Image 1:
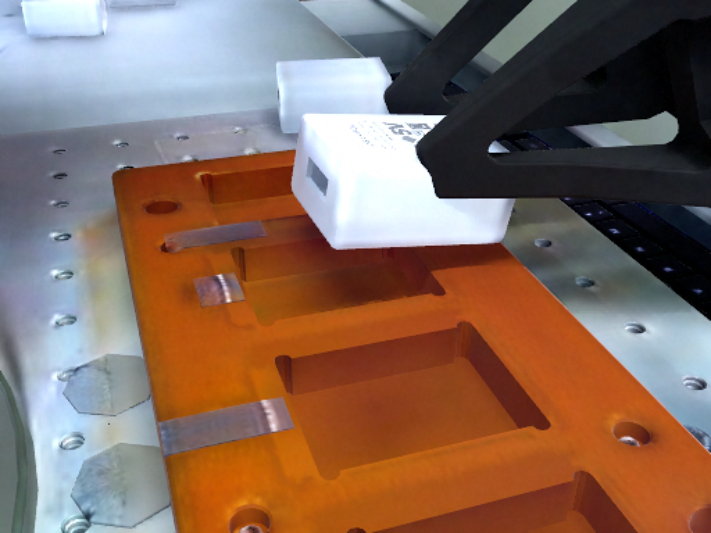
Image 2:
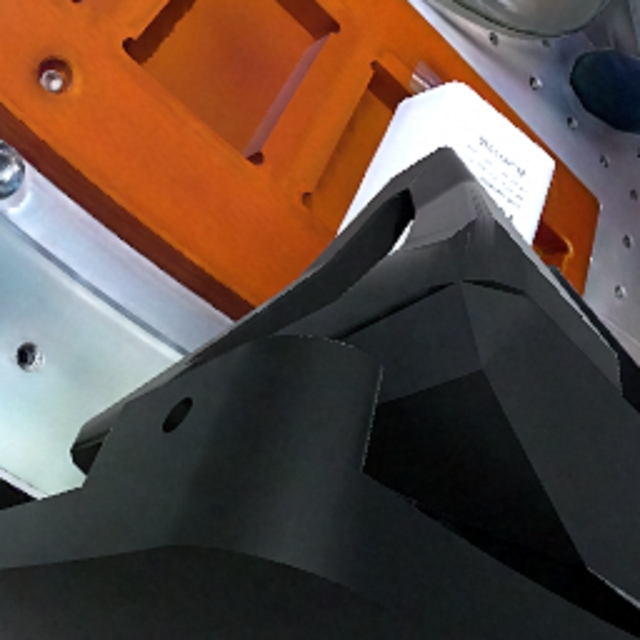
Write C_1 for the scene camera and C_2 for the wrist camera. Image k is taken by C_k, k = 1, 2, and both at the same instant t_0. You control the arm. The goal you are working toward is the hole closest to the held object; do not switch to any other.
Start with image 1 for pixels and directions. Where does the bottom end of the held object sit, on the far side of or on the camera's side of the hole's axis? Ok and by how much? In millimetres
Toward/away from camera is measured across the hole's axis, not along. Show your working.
Image 1: leading end at (392, 218), hole at (333, 270)
Image 2: leading end at (412, 225), hole at (394, 173)
Let g be the gap along the axis, d the offset away from image 1's camera, and s the offset to the right in image 1
s ≈ 14.8 mm
In image 1 it looks 13.5 mm out along the axis: 0.86 g + 0.52 d - 0.02 s = 13.5
In image 2 it looks 12.2 mm across the axis (down is positive): 0.95 d + 0.31 s = 12.2
Solving: g = 11.2 mm, d = 8.0 mm
So: Far side, 8.0 mm
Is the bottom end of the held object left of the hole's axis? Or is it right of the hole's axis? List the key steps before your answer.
Leading end at (392, 218), hole at (333, 270)
Gap along the axis ≈ 11.3 mm
Pushed straight in, it lands at (391, 256)
Its miss has a component of 56.9 px right
Scale that way ≈ 3.84 px/mm
Offset = 56.9 / 3.84 = 14.8 mm
So: Right
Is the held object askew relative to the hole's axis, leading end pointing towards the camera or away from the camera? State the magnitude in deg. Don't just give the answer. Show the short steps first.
If it were straight, the held object would be seen about 63° from end-on
It's seen about 65° from end-on
Its back end leans 65 - 63 = 2° away from the camera, so its leading end points towards the camera
So: Towards, 2°
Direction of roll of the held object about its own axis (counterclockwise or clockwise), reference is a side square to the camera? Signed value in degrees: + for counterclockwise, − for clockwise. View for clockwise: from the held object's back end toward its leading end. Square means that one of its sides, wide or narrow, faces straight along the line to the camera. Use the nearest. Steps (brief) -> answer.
Across its leading end, its midline runs from (309, 220) to (467, 216)
Square to the camera, that would run from (306, 198) to (479, 237)
So it's rolled about 31° counterclockwise
So: 31
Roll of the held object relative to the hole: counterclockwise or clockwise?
Counterclockwise
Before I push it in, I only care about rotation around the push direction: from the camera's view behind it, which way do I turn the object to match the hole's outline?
Clockwise
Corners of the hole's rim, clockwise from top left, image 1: (228, 248), (393, 224), (449, 294), (259, 327)
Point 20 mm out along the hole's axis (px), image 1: (333, 200)
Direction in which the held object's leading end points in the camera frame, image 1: [-0.18, 0.86, 0.49]
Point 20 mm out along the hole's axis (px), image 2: (453, 151)
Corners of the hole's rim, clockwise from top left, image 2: (374, 56), (469, 149), (417, 296), (298, 202)
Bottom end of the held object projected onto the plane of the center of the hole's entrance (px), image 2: (379, 234)
